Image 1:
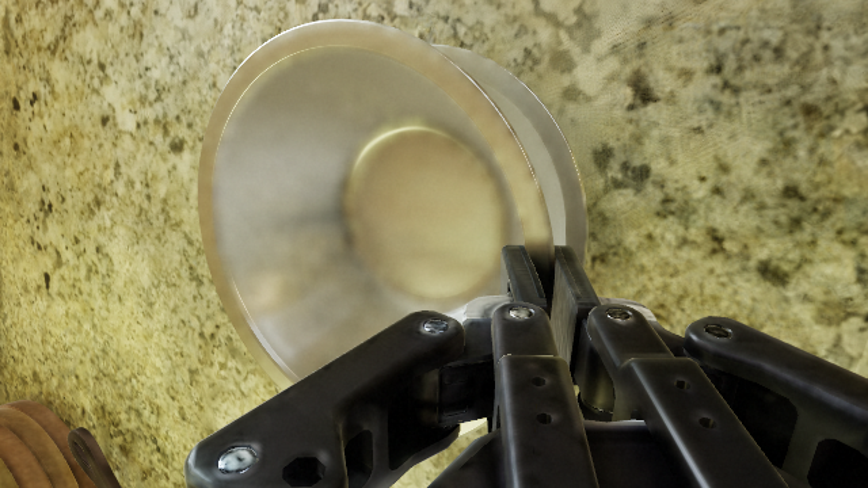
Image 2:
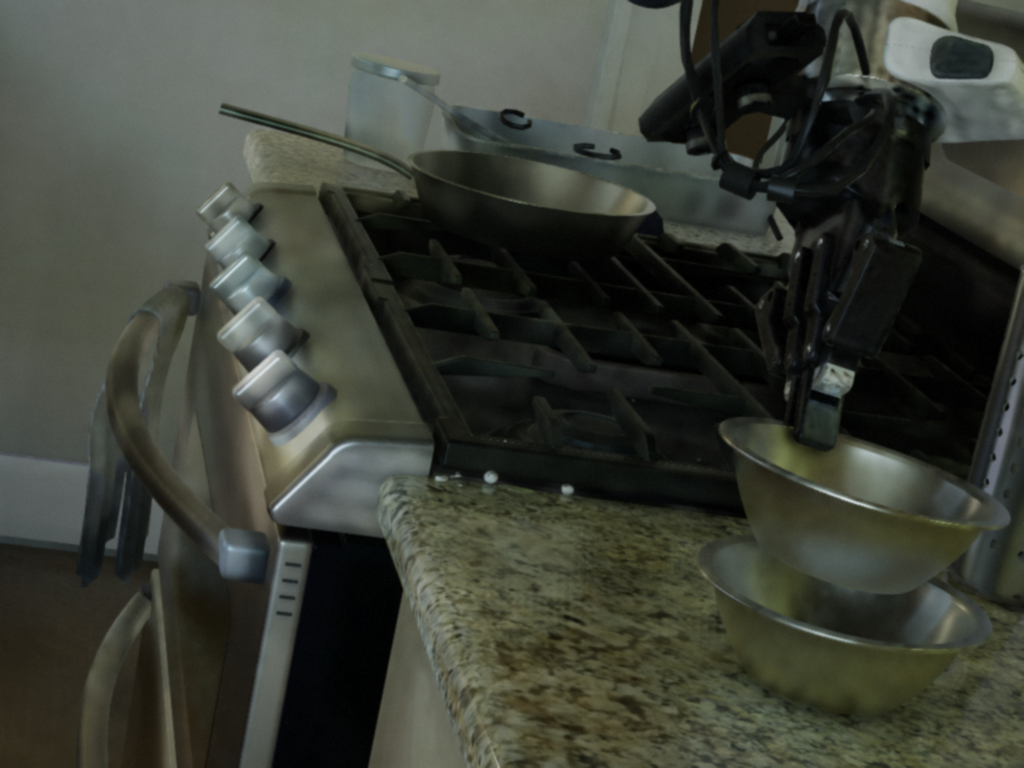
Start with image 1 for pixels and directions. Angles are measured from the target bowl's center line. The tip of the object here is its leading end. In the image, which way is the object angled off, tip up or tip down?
Tip up

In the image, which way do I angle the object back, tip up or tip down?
Tip down

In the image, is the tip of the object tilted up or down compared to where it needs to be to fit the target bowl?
up

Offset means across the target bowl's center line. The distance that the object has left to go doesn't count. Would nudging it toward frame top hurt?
Yes

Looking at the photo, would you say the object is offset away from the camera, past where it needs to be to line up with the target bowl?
No

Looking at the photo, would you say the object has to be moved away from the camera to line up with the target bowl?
Yes
